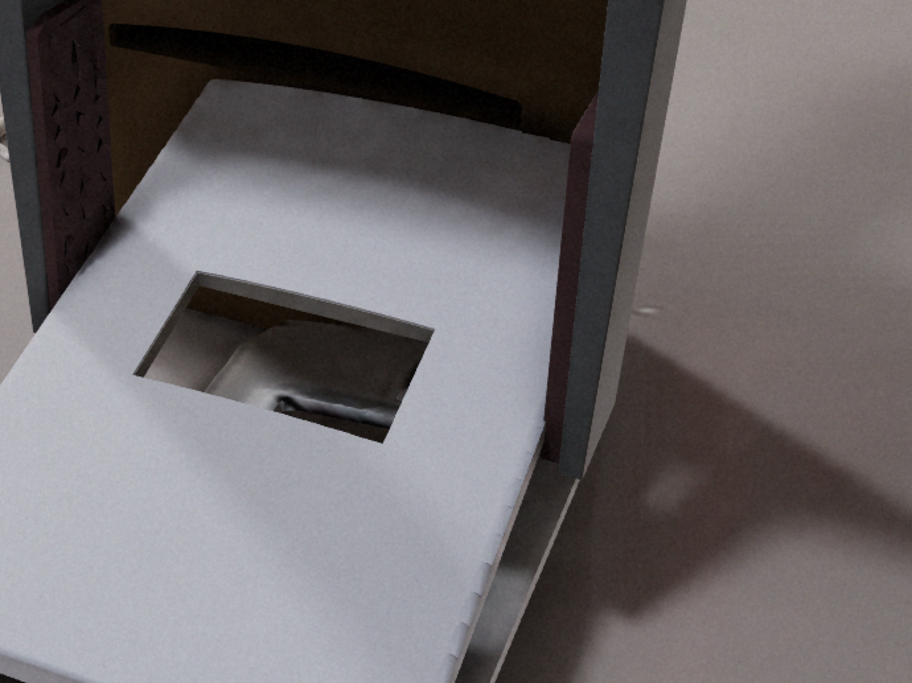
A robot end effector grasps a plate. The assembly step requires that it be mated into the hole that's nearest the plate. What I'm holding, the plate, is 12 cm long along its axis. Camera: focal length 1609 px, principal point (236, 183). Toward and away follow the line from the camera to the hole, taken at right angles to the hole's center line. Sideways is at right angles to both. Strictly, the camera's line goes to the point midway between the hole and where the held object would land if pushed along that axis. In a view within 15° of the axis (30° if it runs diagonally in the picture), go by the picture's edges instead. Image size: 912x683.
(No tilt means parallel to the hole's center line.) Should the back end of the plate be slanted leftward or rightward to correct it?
It should be slanted leftward.
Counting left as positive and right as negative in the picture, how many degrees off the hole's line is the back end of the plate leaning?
-6°
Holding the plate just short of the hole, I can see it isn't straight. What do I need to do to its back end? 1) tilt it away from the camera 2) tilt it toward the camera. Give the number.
2
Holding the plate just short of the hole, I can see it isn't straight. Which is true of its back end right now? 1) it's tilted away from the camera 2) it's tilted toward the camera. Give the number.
1
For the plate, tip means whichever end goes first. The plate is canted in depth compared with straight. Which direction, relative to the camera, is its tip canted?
Toward the camera
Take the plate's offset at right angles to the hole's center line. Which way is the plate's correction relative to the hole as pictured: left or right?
Left
